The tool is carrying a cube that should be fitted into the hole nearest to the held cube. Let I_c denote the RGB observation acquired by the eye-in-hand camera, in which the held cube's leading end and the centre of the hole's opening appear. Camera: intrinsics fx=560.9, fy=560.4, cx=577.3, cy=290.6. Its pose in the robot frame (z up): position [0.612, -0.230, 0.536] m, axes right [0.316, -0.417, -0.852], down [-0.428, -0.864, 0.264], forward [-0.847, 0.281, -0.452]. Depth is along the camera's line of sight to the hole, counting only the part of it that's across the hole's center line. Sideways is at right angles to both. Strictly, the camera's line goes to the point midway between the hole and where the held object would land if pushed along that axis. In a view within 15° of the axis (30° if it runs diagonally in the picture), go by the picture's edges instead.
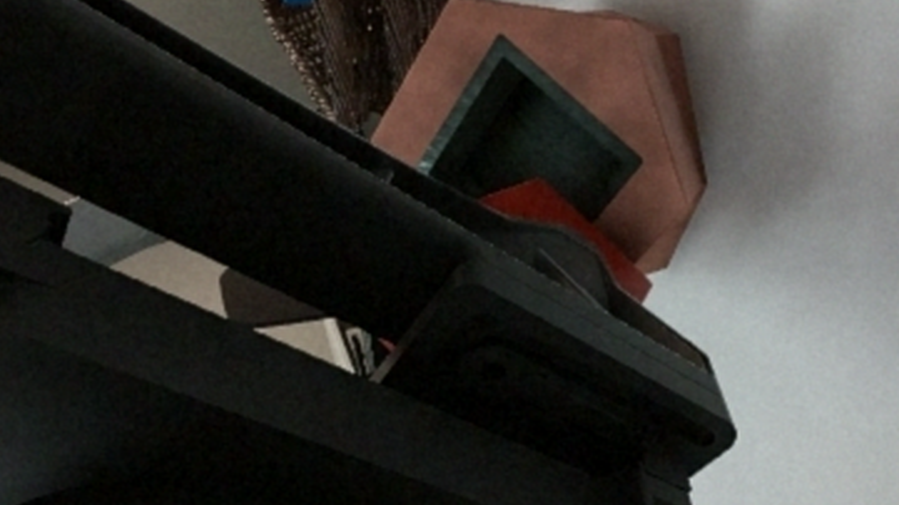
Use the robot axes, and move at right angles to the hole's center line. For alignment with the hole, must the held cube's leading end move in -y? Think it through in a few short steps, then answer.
Move down in the image ≈ -37.6 mm, along [-0.33, -0.91, -0.25]
Move away from the camera ≈ -6.9 mm, along [-0.77, 0.11, 0.63]
y: -37.6 × -0.91 + -6.9 × 0.11 = 33.5 mm
So: no
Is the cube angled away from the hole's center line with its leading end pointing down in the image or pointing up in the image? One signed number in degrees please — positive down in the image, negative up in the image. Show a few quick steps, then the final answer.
Leading end at [551, 281]
10 mm back along its center line: [540, 290]
If it were straight, that would be at [540, 290]
The difference has a component of 0.0 px up in the image
At about 3.1 px/mm, that's 0.0 / 3.1 = 0.0 mm
Its back end leans asin(0.0 / 10) = 0° that way
So: 0
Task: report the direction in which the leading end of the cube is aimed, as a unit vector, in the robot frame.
[-0.54, 0.40, -0.74]
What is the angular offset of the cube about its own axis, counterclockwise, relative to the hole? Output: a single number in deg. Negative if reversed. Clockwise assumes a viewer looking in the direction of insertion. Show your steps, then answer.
Across its leading end, its midline runs from [496, 230] to [605, 332]
Matched to the hole, that would run from [495, 232] to [606, 331]
So it's rolled about 1° clockwise
So: -1
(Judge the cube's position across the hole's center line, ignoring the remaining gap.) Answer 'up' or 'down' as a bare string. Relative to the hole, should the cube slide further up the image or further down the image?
up
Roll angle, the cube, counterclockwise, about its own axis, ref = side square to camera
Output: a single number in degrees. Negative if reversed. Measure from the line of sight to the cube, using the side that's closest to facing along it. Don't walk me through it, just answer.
6
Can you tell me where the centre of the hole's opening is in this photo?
[518, 170]
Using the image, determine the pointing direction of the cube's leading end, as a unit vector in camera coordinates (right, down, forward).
[0.30, -0.31, 0.90]
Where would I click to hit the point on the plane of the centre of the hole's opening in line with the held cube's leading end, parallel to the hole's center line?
[557, 276]
